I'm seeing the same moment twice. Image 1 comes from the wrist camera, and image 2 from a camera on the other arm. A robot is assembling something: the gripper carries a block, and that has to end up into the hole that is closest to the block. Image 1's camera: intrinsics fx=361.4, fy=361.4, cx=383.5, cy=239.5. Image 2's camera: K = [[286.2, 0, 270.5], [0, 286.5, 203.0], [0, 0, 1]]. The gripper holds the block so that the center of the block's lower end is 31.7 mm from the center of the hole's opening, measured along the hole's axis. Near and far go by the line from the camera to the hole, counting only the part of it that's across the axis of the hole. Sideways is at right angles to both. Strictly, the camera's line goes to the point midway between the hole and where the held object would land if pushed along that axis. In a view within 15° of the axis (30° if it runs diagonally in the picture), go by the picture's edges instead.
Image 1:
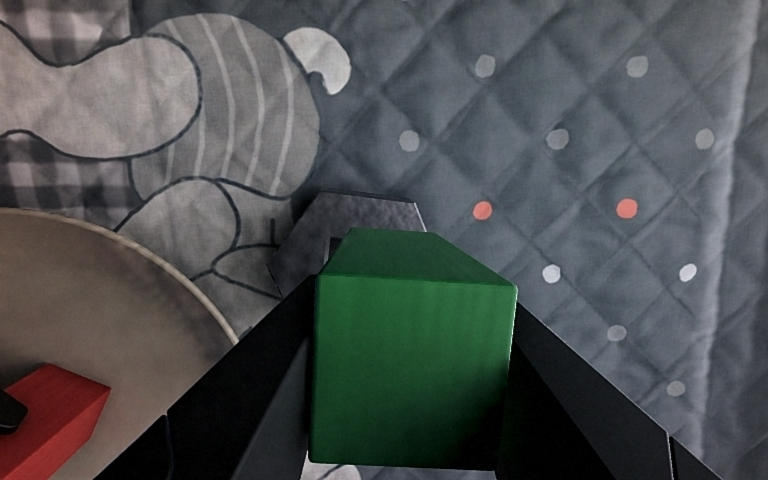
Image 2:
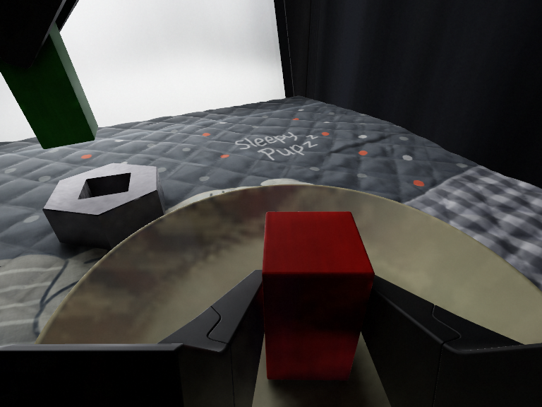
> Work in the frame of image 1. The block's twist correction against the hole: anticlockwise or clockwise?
The twist correction is clockwise.
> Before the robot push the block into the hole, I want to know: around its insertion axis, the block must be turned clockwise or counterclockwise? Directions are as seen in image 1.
Clockwise
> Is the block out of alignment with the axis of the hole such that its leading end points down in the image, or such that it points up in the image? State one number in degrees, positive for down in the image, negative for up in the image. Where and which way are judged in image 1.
+3.0
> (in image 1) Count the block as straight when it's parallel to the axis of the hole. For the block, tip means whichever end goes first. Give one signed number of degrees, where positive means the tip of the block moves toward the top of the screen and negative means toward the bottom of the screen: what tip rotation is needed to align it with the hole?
3.0
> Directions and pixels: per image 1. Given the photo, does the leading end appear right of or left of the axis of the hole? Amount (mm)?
11.7 mm right
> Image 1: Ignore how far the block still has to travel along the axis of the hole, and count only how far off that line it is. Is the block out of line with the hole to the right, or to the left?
right
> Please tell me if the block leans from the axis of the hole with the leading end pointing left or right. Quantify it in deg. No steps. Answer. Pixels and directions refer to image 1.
0.8 degrees right
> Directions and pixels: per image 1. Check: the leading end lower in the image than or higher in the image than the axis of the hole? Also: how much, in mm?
9.9 mm higher
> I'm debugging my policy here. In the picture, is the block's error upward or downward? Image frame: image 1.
Upward
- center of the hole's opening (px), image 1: [358, 275]
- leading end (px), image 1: [390, 272]
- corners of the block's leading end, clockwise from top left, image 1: [350, 226], [436, 232], [429, 316], [345, 312]
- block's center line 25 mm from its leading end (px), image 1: [394, 293]
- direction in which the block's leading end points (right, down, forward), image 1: [-0.02, -0.13, 0.99]
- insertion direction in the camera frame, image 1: [-0.04, -0.18, 0.98]
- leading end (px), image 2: [73, 137]
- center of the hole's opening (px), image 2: [106, 185]
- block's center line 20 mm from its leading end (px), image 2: [58, 106]
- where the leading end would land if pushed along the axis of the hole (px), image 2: [90, 180]
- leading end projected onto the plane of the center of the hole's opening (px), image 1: [386, 252]
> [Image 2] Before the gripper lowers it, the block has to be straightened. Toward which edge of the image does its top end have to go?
Right
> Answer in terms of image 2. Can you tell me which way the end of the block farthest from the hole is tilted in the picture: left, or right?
Left
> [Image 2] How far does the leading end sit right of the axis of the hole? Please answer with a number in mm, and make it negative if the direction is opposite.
-8.0
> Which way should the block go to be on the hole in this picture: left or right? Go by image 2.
right
